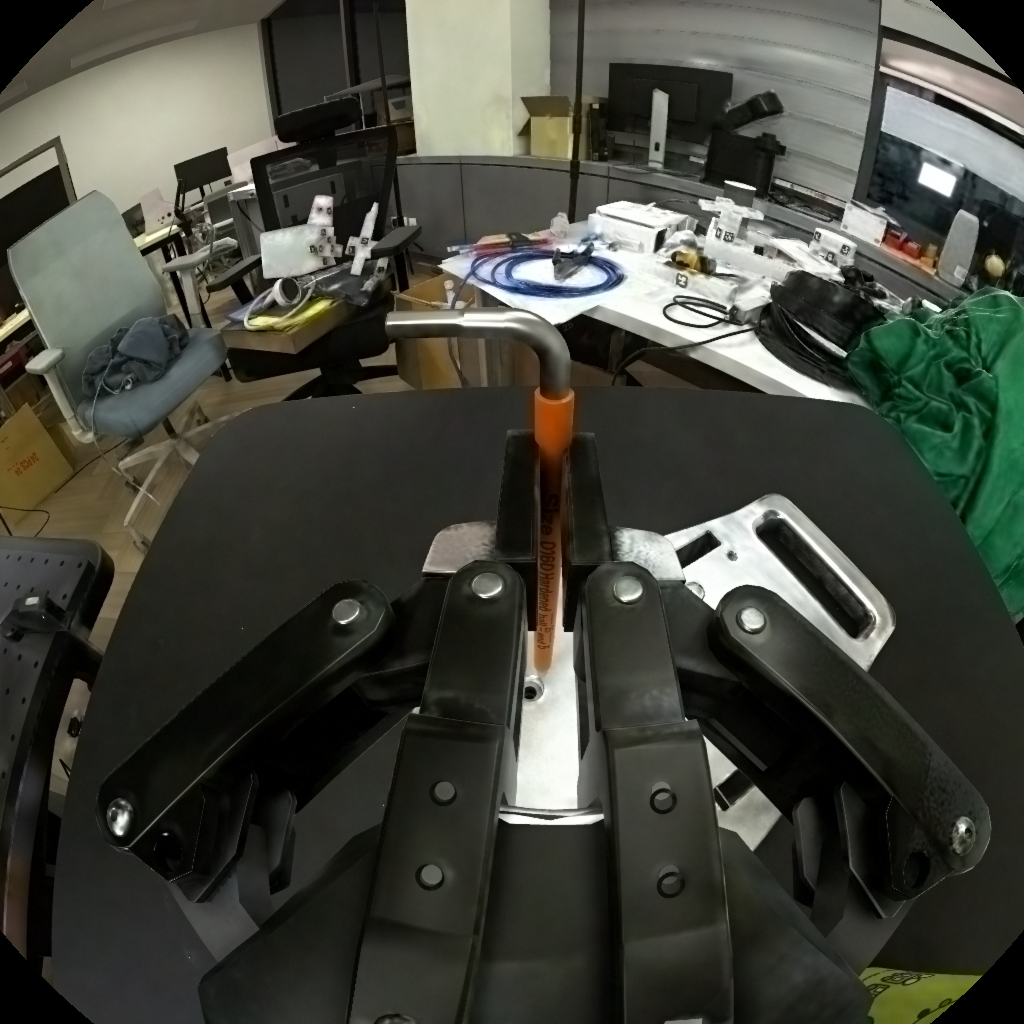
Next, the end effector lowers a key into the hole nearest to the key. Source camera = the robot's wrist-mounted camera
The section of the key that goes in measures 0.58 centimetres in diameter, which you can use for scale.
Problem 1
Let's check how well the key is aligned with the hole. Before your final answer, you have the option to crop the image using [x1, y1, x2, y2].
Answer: [490, 620, 590, 720]
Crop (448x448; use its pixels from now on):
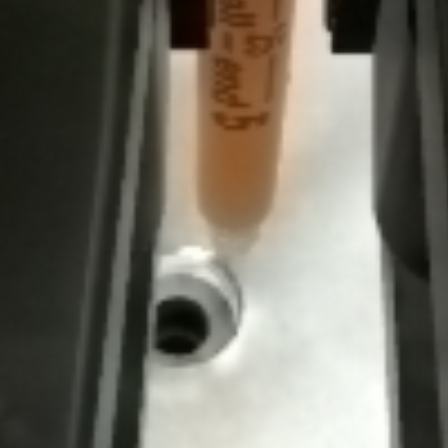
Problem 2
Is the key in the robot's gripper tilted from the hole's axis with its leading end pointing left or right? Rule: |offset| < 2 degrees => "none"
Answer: none
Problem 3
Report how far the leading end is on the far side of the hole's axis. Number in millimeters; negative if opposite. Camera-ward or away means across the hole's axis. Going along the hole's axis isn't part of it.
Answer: +4.6
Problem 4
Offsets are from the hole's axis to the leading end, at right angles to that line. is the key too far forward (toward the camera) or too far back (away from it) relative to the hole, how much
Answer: too far back, 4.6 mm
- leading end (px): (232, 238)
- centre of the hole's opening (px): (179, 306)
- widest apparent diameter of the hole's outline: 118 px
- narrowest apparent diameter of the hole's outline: 109 px
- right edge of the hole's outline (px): (238, 310)
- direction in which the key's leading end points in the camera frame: [0.04, 0.66, 0.75]
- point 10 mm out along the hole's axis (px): (180, 273)
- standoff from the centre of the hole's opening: 8.6 mm
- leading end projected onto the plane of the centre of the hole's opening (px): (228, 267)
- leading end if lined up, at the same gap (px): (180, 278)
